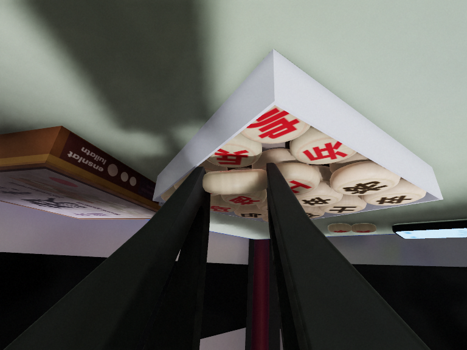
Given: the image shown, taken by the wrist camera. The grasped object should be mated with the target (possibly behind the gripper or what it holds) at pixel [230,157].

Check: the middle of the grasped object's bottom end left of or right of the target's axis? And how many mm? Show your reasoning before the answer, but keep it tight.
Leading end at (235, 170), target at (230, 157)
Gap along the axis ≈ 8.1 mm
Pushed straight on, it lands at (236, 152)
Its miss has a component of 5.3 px right
Scale that way ≈ 2.37 px/mm
Offset = 5.3 / 2.37 = 2.2 mm
=> right, 2.2 mm

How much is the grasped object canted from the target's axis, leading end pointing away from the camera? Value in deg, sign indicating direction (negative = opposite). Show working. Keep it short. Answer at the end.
If it were straight, the grasped object would be seen about 66° from end-on
It's seen about 91° from end-on
Its back end leans 91 - 66 = 25° away from the camera, so its leading end points towards the camera
=> -25

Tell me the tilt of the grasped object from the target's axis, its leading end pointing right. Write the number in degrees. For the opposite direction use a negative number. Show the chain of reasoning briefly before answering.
Leading end at (235, 170)
10 mm back along its center line: (236, 195)
If it were straight, that would be at (234, 194)
The difference has a component of 3.0 px right
At about 2.57 px/mm, that's 3.0 / 2.57 = 1.2 mm
Its back end leans asin(1.2 / 10) = 7° that way, so its leading end points left
=> -7

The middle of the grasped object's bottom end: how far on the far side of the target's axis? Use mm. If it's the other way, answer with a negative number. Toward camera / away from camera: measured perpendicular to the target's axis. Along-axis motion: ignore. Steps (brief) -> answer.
Leading end at (235, 170), target at (230, 157)
Gap along the axis ≈ 8.1 mm
Pushed straight on, it lands at (236, 152)
Its miss has a component of 5.1 px towards the camera
Scale that way ≈ 1.13 px/mm
Offset = 5.1 / 1.13 = 4.5 mm
=> -4.5

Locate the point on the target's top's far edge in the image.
(230, 169)

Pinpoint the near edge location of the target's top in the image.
(231, 141)

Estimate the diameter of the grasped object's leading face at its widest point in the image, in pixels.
64 px

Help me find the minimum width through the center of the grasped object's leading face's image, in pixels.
1 px

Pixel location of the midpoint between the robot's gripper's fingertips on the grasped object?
(236, 174)

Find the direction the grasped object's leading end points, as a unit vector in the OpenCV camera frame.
[-0.06, -1.00, -0.04]

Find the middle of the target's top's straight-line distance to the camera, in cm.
9.1 cm
